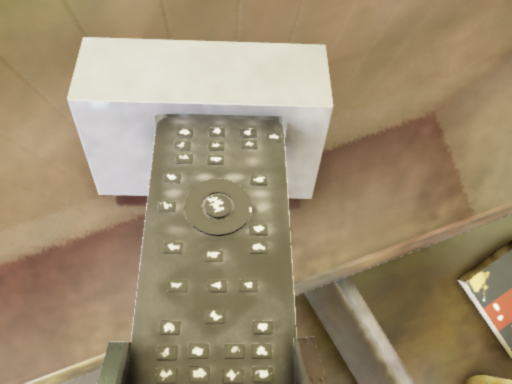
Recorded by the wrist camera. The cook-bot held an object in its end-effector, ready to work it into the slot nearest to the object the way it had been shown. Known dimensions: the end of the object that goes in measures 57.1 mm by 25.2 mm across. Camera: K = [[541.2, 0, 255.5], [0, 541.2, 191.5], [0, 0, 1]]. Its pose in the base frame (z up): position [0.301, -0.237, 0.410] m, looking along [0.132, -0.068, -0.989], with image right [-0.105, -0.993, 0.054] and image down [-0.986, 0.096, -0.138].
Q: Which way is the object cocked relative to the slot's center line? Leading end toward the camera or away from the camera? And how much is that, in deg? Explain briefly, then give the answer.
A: Leading end at (220, 134)
50 mm back along its center line: (218, 226)
If it were straight, that would be at (217, 225)
The difference has a component of 0.4 px away from the camera
At about 1.26 px/mm, that's 0.4 / 1.26 = 0.3 mm
Its tail end leans asin(0.3 / 50) = 0° that way
Answer: 0°
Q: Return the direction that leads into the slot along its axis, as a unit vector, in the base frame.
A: [0.88, -0.11, -0.46]
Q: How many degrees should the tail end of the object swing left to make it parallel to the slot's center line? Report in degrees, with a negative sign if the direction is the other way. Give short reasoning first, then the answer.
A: Leading end at (220, 134)
50 mm back along its center line: (218, 226)
If it were straight, that would be at (217, 225)
The difference has a component of 0.9 px right
At about 2.42 px/mm, that's 0.9 / 2.42 = 0.4 mm
Its tail end leans asin(0.4 / 50) = 0° that way
Answer: 0
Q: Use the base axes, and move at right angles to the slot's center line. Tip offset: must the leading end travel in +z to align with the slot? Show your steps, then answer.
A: Move right ≈ 0.6 mm, along [-0.13, -0.99, -0.02]
Move away from the camera ≈ 1.9 mm, along [-0.45, 0.07, -0.89]
z: 0.6 × -0.02 + 1.9 × -0.89 = -1.7 mm
Answer: No
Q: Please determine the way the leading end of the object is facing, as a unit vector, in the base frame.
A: [0.89, -0.10, -0.45]
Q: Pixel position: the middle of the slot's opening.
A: (221, 135)
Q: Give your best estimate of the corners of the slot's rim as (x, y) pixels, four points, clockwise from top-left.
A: (154, 113), (288, 116), (282, 155), (160, 153)
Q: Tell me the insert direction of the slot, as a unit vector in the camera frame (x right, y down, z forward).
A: [-0.01, -0.82, 0.57]
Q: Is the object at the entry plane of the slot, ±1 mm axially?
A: Yes
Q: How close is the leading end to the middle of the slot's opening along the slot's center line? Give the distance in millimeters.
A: 0.8 mm
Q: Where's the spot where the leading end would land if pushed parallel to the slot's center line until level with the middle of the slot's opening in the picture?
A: (220, 132)
